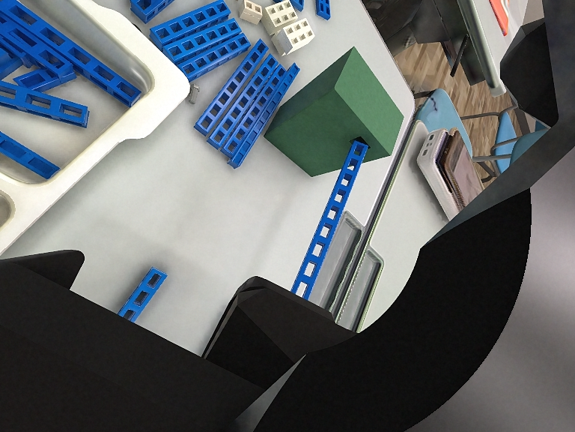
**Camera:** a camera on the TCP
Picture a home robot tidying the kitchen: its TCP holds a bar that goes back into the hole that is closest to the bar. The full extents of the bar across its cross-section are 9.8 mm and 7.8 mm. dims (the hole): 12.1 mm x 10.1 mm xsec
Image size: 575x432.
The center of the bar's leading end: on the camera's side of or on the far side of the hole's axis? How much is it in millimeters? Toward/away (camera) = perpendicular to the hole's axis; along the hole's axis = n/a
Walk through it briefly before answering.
Leading end at (359, 146), hole at (359, 144)
Gap along the axis ≈ 3.7 mm
Pushed straight in, it lands at (361, 141)
Its miss has a component of 2.8 px towards the camera
Scale that way ≈ 1.03 px/mm
Offset = 2.8 / 1.03 = 2.7 mm
=> Camera's side, 2.7 mm
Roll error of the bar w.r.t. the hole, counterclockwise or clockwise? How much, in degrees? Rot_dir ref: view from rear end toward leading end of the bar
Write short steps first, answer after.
Across its leading end, its midline runs from (352, 143) to (366, 149)
Matched to the hole, that would run from (355, 141) to (363, 150)
So it's rolled about 33° counterclockwise
=> Counterclockwise, 33°
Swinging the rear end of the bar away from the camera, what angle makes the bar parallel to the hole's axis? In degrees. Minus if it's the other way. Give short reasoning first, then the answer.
Leading end at (359, 146)
50 mm back along its center line: (333, 211)
If it were straight, that would be at (334, 211)
The difference has a component of 0.0 px away from the camera
At about 0.65 px/mm, that's 0.0 / 0.65 = 0.0 mm
Its rear end leans asin(0.0 / 50) = 0° that way
=> 0
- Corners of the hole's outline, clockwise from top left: (348, 140), (360, 136), (371, 147), (358, 151)
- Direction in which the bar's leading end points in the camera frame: [0.41, -0.86, 0.29]
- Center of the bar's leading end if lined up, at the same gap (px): (358, 148)
